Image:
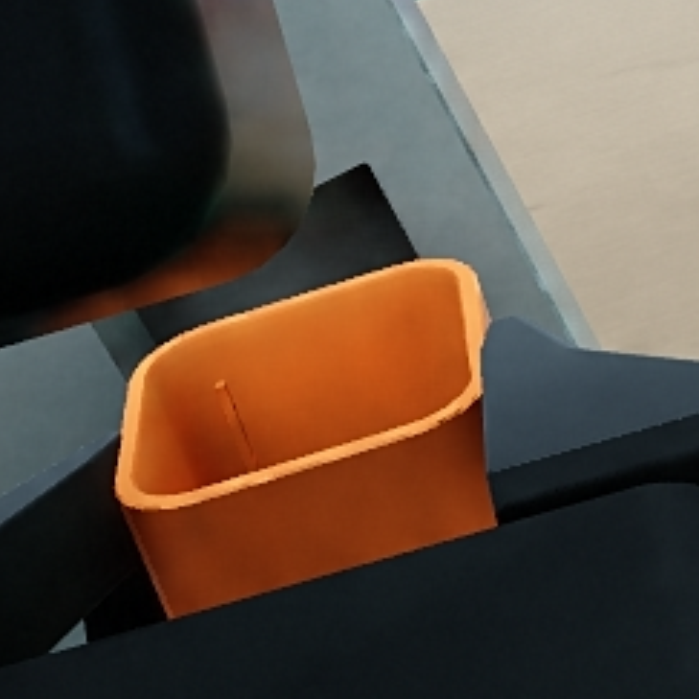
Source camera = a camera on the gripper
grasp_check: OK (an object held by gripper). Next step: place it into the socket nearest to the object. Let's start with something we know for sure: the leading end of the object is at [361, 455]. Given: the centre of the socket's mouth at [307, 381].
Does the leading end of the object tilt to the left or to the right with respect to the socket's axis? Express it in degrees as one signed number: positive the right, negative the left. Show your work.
Leading end at [361, 455]
10 mm back along its center line: [363, 509]
If it were straight, that would be at [363, 501]
The difference has a component of 0.1 px to the right
At about 11.3 px/mm, that's 0.1 / 11.3 = 0.0 mm
Its tail end leans asin(0.0 / 10) = 0° that way
Answer: 0

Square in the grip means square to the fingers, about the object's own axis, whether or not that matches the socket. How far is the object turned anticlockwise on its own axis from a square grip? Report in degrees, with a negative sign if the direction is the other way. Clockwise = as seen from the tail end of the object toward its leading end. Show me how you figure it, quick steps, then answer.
Across its leading end, its midline runs from [228, 497] to [495, 414]
Square in the fingers, that would run from [227, 495] to [495, 415]
So it's rolled about 1° anticlockwise
Answer: 1

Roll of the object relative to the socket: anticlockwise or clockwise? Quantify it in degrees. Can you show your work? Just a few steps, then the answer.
Across its leading end, its midline runs from [228, 497] to [495, 414]
Matched to the socket, that would run from [237, 516] to [486, 395]
So it's rolled about 10° clockwise
Answer: 10° clockwise

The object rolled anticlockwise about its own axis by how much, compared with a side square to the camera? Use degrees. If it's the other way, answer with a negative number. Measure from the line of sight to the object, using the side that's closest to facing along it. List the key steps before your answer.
Across its leading end, its midline runs from [228, 497] to [495, 414]
Square to the camera, that would run from [220, 463] to [501, 448]
So it's rolled about 16° anticlockwise
Answer: 16

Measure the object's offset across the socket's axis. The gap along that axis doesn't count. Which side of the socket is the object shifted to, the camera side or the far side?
The camera side, 2.6 mm.

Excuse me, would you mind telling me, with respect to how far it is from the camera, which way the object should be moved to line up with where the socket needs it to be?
Farther from the camera

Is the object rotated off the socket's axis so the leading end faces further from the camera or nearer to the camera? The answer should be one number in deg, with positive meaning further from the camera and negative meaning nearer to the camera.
-5

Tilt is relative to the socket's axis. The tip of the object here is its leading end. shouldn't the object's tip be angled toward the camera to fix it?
no

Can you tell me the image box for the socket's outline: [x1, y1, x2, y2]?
[80, 160, 527, 591]

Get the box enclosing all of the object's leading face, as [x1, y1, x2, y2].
[164, 249, 548, 649]

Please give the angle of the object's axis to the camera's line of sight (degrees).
28

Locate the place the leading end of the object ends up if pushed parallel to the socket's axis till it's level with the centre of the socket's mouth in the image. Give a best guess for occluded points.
[356, 356]

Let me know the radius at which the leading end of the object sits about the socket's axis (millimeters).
5.7
